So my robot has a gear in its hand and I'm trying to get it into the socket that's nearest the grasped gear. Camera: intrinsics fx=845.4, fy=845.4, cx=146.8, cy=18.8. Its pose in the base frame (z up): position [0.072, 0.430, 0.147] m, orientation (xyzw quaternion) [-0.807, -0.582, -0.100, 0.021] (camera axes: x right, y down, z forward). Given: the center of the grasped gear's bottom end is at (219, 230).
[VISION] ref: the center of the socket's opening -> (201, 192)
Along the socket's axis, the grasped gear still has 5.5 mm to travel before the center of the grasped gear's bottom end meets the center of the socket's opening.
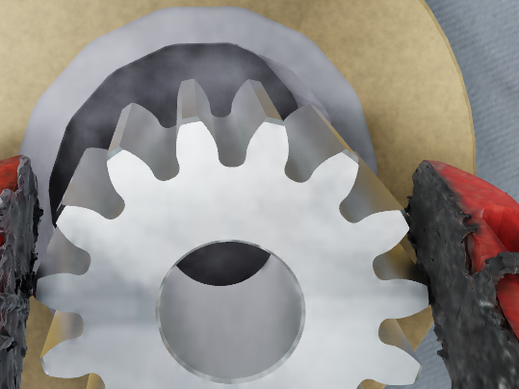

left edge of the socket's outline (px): (48, 200)
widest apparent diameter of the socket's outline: 304 px
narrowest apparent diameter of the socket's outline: 285 px
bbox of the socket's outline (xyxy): [49, 43, 342, 339]
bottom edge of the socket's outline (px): (200, 339)
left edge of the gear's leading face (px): (63, 228)
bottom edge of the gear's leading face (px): (218, 380)
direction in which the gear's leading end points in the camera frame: [0.04, -0.09, 1.00]
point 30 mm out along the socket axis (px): (271, 271)
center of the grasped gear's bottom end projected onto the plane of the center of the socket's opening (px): (208, 218)
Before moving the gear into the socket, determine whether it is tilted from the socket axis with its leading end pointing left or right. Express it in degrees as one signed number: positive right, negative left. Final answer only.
13.0
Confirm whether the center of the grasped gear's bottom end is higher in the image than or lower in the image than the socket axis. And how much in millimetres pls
lower, 3.8 mm
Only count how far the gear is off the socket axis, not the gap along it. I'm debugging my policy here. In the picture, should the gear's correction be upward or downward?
Upward
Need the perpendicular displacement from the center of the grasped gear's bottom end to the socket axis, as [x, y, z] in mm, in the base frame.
[-4.0, 0.1, 0.0]
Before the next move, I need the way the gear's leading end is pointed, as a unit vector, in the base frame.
[0.06, 0.22, -0.97]
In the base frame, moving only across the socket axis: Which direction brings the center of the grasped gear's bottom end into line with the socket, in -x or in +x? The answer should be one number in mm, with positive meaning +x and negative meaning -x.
-4.0
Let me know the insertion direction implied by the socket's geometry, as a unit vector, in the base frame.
[0.00, 0.00, -1.00]
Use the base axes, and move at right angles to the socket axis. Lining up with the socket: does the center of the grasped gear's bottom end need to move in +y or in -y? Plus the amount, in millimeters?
+y, 0.1 mm
